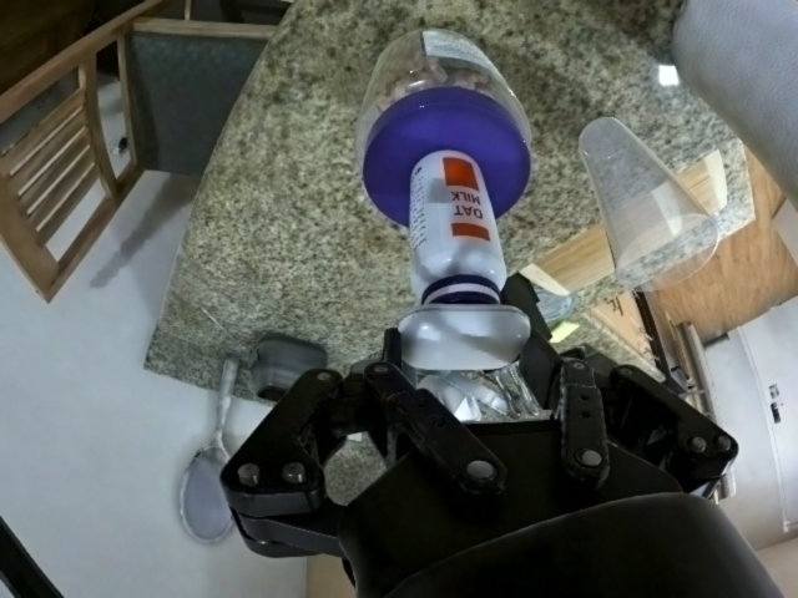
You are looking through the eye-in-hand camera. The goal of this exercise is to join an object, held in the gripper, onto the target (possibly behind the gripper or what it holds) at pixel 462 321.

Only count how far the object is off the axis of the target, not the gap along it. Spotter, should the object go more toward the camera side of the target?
No
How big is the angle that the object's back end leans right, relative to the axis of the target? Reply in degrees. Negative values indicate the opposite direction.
-1
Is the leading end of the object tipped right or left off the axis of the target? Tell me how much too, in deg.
1° right
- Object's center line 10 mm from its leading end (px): x=462, y=340
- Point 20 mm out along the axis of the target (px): x=465, y=360
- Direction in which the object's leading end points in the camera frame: [0.02, -0.83, 0.55]
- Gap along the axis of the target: 1.3 mm
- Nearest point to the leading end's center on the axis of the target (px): x=462, y=324
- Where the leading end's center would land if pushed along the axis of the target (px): x=461, y=319
